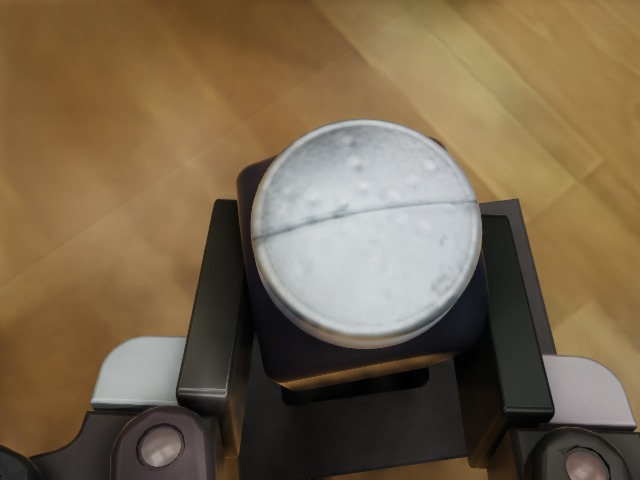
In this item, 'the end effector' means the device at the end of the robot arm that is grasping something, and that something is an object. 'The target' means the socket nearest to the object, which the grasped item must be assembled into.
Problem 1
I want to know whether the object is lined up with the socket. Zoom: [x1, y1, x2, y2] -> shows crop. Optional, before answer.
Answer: [180, 100, 540, 460]
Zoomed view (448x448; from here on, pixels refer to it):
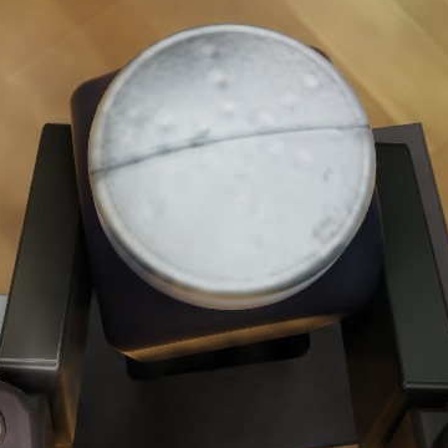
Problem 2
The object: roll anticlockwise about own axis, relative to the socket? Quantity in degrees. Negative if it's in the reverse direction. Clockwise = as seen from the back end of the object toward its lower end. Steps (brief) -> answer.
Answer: Across its lower end, its midline runs from [117, 271] to [297, 239]
Matched to the socket, that would run from [117, 267] to [298, 243]
So it's rolled about 3° anticlockwise
Answer: 3
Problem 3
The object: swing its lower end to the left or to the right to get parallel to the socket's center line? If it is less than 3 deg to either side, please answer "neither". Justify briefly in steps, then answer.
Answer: Lower end at [208, 255]
50 mm back along its center line: [231, 191]
If it were straight, that would be at [224, 183]
The difference has a component of 7.5 px to the right
At about 7.81 px/mm, that's 7.5 / 7.81 = 1.0 mm
Its back end leans asin(1.0 / 50) = 1° that way, so its lower end points to the left
Answer: neither
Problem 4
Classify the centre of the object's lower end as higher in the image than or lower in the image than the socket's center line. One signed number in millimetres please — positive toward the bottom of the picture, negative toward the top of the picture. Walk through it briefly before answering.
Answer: Lower end at [208, 255], socket at [203, 274]
Gap along the axis ≈ 12.7 mm
Pushed straight in, it lands at [205, 266]
Its miss has a component of 7.6 px toward the top of the picture
Scale that way ≈ 4.74 px/mm
Offset = 7.6 / 4.74 = 1.6 mm
Answer: -1.6
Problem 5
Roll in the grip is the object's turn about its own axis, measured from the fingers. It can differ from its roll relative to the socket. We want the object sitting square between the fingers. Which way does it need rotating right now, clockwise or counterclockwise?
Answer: It needs rotating clockwise, by 13°.
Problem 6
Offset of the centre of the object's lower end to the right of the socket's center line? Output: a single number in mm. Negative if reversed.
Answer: 0.5
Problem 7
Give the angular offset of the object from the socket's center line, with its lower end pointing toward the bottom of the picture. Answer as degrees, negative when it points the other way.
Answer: -1
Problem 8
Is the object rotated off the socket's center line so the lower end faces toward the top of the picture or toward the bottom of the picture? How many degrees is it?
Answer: up, 1 deg
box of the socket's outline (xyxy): [100, 174, 313, 382]
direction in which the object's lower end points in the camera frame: [-0.02, 0.27, 0.96]
